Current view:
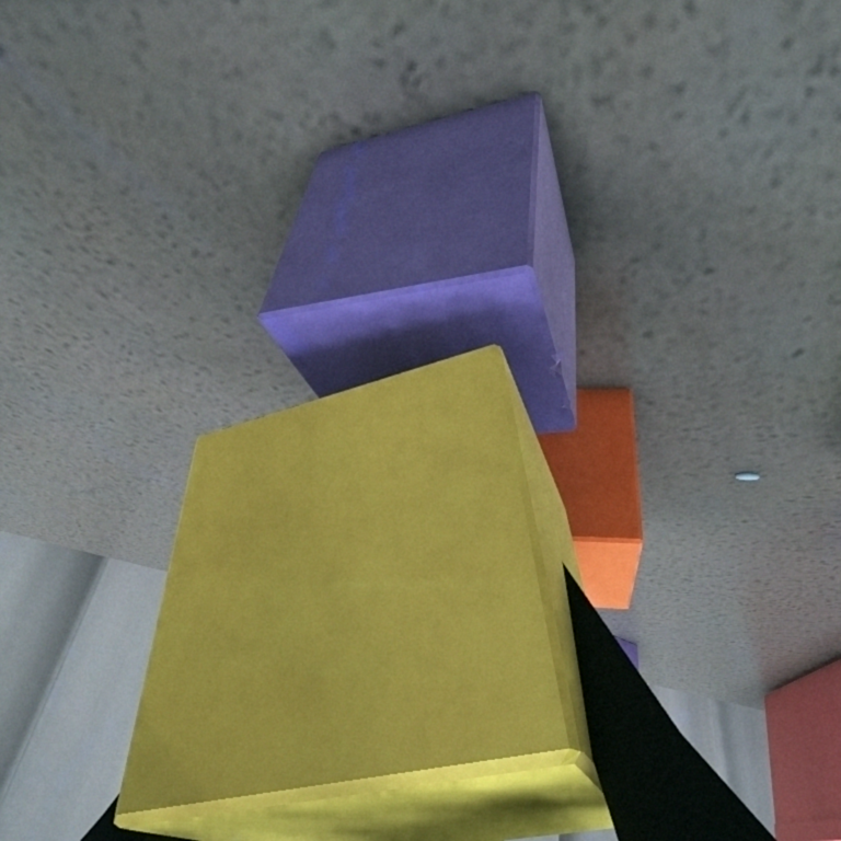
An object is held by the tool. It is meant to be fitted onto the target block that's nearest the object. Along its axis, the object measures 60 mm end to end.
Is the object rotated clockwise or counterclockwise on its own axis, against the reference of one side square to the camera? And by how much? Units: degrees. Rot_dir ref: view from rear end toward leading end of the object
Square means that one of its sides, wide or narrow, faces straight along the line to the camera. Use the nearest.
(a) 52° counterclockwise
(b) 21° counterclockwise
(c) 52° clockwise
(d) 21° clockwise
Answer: b
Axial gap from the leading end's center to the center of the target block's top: 20.3 mm
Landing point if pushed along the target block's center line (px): (413, 393)
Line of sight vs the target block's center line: 52°

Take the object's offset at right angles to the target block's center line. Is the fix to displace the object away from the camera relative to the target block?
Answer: No

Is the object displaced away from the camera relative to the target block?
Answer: Yes
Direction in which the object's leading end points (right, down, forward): [-0.06, -0.77, 0.64]
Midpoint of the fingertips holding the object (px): (405, 583)

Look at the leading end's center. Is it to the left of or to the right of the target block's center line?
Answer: Left

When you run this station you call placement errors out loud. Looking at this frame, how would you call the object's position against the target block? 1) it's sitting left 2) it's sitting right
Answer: 1
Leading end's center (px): (398, 474)
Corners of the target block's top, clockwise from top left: (252, 316), (532, 266), (577, 433), (356, 451)
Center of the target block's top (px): (425, 378)

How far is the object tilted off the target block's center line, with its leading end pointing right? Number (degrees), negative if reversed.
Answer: -10

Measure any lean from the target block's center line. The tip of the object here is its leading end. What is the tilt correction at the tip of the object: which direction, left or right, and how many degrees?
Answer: Right, 10°

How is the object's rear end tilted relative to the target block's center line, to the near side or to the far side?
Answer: Near side

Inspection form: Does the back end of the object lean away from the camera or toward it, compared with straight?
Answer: The back end leans 6° toward the camera.
